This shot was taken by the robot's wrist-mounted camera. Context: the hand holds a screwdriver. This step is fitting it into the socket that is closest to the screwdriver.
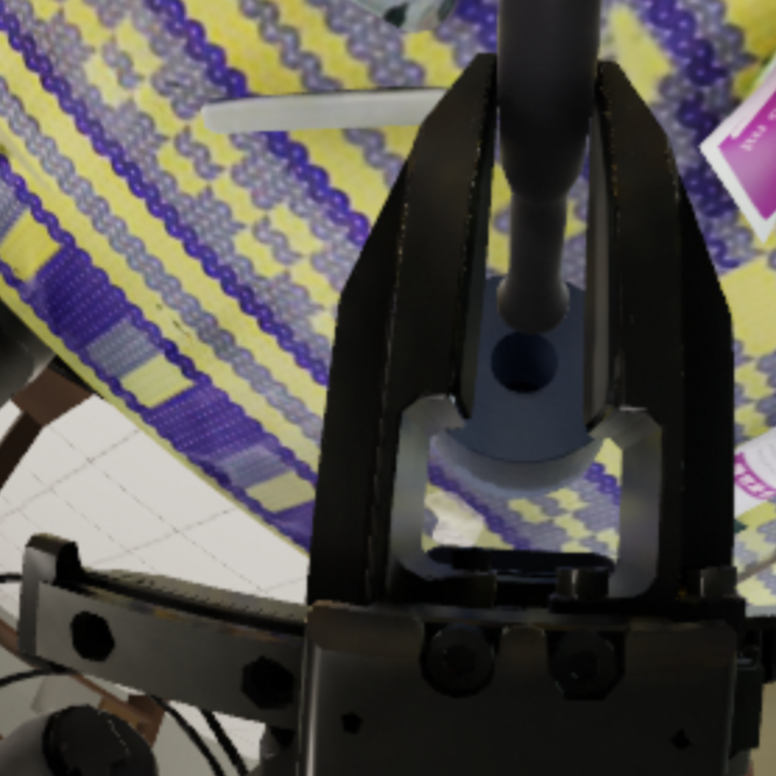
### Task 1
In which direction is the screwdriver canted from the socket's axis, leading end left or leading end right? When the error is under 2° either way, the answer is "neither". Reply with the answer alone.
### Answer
neither
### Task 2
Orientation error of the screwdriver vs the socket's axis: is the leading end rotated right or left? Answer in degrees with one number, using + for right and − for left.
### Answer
1
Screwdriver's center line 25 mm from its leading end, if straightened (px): (538, 241)
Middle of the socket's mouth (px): (524, 361)
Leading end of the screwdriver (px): (532, 304)
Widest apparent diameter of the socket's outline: 68 px
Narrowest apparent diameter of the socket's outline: 62 px
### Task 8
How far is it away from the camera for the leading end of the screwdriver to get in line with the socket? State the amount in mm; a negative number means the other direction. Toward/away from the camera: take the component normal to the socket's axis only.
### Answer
-4.5
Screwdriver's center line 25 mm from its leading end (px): (536, 241)
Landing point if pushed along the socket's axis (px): (528, 345)
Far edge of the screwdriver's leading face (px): (535, 273)
